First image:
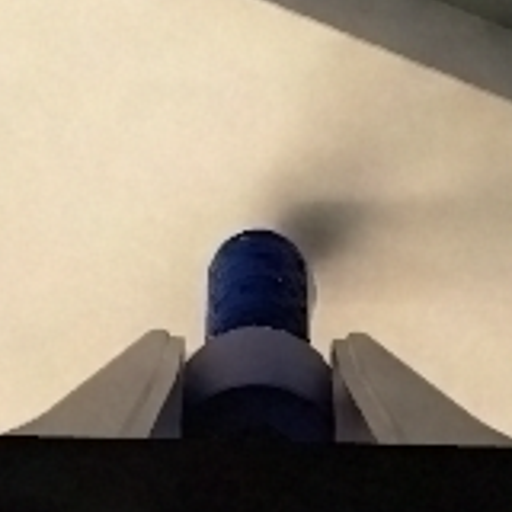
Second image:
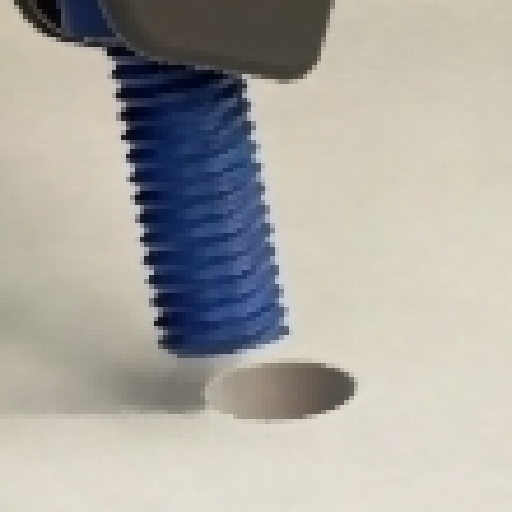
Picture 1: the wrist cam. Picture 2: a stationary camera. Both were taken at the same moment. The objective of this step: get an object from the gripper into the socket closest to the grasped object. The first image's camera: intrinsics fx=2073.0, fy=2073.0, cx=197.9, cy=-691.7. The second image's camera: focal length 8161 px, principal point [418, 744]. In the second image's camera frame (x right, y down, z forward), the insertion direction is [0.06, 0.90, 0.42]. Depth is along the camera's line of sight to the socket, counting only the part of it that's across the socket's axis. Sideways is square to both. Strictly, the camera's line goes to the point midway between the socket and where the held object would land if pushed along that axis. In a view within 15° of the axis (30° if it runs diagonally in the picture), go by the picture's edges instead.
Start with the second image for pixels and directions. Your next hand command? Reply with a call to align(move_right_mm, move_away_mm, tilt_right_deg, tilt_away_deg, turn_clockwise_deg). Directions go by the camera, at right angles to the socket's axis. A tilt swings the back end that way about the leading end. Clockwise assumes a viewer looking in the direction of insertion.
align(3.1, 1.1, 6, -10, 0)
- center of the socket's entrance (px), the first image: [262, 290]
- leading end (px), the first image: [257, 274]
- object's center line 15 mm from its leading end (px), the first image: [257, 372]
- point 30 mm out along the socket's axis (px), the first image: [176, 505]
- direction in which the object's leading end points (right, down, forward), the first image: [0.03, -0.02, 1.00]
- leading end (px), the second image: [224, 341]
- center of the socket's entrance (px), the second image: [279, 389]
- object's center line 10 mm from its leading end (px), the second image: [196, 180]
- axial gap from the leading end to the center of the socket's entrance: 4 mm
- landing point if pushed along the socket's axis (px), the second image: [228, 399]
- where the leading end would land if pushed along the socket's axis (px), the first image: [266, 251]
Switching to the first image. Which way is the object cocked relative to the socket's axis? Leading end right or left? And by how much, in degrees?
10° left
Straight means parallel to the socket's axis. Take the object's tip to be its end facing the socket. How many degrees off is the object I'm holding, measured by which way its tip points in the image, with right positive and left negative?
-10°
